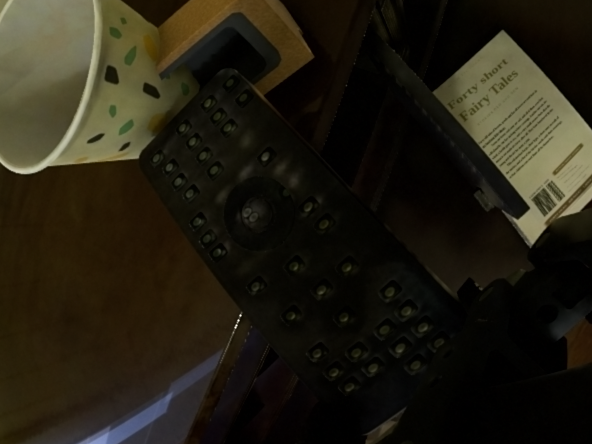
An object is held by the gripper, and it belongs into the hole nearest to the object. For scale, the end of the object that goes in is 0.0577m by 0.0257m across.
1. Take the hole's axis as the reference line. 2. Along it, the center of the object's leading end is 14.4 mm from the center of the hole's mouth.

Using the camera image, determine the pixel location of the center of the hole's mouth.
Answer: (198, 87)
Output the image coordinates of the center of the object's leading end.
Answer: (192, 118)
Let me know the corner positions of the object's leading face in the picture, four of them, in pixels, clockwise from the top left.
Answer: (223, 64), (246, 84), (166, 165), (135, 155)
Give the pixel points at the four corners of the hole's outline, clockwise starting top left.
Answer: (127, 110), (230, 23), (271, 64), (173, 140)
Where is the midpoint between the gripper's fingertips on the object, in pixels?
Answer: (410, 360)
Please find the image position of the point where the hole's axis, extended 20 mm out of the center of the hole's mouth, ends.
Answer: (204, 116)
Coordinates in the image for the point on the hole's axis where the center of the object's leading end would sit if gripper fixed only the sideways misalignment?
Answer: (202, 108)
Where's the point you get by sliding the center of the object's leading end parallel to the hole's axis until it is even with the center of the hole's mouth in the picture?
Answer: (188, 97)
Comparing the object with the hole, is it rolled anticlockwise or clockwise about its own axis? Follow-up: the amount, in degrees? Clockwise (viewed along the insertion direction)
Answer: Clockwise, 4 degrees
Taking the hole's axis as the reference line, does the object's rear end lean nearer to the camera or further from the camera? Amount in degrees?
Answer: Further, 13 degrees
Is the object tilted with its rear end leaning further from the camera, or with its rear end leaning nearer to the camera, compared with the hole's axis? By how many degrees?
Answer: Further, 13 degrees
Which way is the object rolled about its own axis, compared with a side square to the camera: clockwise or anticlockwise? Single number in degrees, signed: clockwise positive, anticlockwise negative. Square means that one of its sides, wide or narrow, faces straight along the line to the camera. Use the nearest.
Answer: -14
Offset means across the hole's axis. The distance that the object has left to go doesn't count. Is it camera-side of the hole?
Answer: No.
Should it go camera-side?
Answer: Yes.
